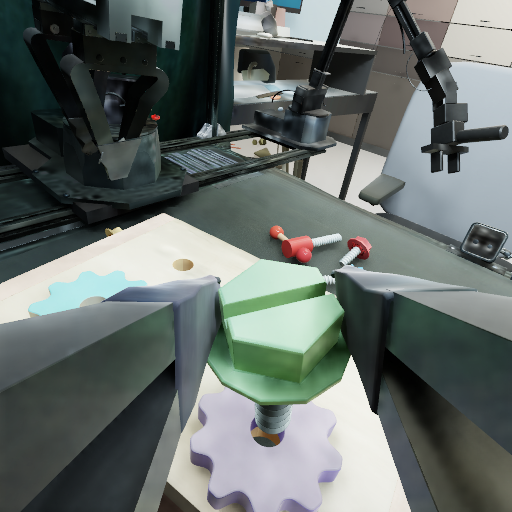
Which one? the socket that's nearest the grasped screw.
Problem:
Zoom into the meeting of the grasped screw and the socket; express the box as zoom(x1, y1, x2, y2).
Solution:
zoom(180, 312, 380, 512)
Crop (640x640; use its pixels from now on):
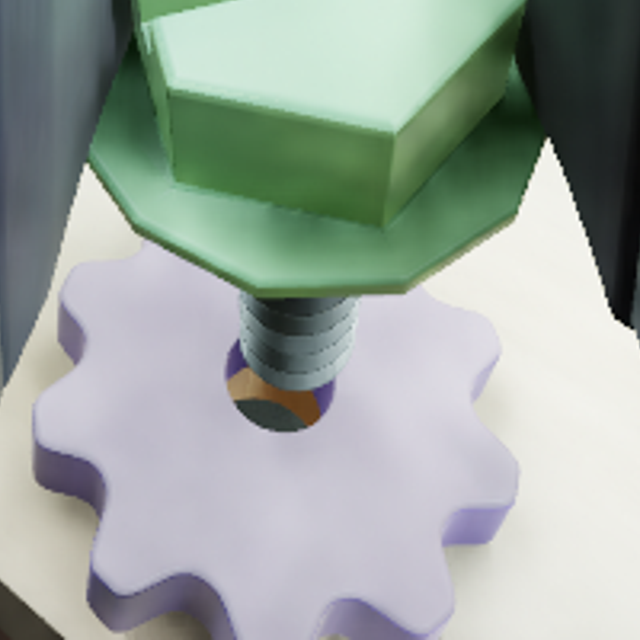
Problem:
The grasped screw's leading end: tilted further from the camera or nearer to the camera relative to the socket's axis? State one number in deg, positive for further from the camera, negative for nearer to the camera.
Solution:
9
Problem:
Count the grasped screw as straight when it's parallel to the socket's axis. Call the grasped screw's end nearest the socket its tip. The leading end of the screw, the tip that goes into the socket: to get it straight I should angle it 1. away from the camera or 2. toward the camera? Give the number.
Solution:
2
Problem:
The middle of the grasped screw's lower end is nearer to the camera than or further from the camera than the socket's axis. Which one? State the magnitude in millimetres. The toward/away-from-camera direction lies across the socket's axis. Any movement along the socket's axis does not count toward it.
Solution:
Nearer, 2 mm
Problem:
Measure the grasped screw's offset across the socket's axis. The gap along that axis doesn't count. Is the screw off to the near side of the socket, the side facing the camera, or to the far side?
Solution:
near
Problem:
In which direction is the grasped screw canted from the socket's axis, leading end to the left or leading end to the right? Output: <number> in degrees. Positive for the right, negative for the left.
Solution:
6
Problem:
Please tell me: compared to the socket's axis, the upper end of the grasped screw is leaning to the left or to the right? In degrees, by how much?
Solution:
Left, 6 degrees
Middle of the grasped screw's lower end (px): x=291, y=338
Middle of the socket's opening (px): x=280, y=375
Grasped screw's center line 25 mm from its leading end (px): x=297, y=212
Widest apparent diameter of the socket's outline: 115 px
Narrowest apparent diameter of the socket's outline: 103 px
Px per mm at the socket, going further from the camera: 8.8
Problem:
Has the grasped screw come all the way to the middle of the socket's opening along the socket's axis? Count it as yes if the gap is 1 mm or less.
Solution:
No
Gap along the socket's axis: 10 mm
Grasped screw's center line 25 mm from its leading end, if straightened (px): x=334, y=184
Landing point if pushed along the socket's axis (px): x=277, y=389
